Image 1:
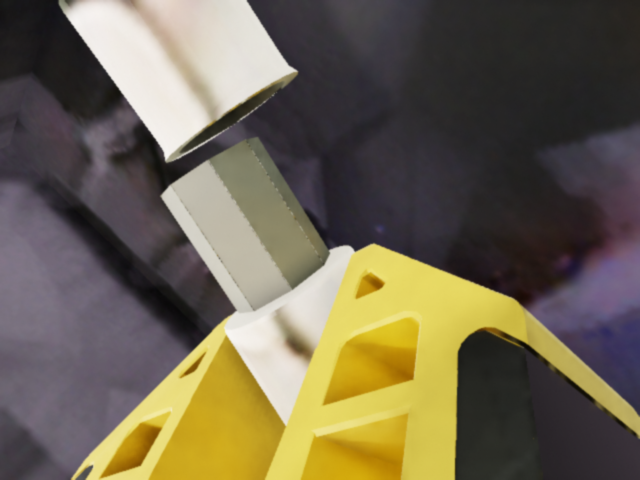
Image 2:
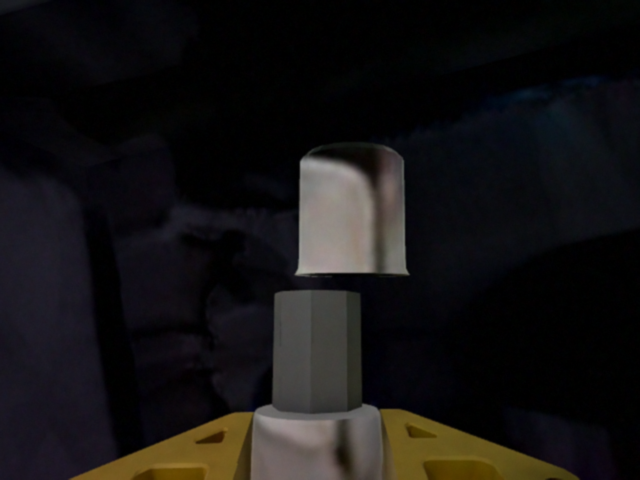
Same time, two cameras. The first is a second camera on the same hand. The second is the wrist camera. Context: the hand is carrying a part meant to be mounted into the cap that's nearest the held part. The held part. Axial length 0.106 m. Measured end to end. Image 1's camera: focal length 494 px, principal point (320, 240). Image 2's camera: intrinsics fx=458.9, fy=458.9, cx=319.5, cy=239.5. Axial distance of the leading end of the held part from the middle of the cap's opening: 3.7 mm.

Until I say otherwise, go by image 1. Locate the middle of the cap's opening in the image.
(232, 117)

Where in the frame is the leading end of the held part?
(209, 165)

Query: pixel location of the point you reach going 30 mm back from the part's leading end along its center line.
(312, 324)

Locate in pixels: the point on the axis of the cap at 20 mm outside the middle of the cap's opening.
(307, 227)

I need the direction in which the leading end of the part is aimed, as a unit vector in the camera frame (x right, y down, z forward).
[-0.53, -0.84, -0.13]

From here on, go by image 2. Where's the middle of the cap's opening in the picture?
(352, 275)

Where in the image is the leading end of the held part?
(317, 293)

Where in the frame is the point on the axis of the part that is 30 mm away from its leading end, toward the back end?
(317, 451)

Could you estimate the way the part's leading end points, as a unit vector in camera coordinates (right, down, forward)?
[-0.01, -0.98, 0.20]

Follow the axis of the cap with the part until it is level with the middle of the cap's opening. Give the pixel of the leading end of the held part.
(317, 274)

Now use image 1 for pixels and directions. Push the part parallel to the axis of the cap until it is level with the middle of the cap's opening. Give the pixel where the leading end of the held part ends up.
(194, 145)

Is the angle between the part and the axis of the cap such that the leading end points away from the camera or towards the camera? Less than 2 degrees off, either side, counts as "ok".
away

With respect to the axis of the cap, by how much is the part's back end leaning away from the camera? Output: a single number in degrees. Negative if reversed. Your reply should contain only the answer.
-4

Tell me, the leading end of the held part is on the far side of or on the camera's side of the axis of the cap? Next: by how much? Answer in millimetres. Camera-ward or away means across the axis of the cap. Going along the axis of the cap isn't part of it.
far side, 3 mm

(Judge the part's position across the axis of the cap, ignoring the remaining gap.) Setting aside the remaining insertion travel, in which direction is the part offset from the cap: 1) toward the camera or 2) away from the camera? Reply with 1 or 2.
2

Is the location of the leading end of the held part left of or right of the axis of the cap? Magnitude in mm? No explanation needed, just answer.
left, 7 mm

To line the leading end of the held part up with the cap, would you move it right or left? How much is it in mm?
right, 7 mm

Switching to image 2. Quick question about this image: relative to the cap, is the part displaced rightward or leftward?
It's displaced leftward.

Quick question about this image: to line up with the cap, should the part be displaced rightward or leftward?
It should be displaced rightward.
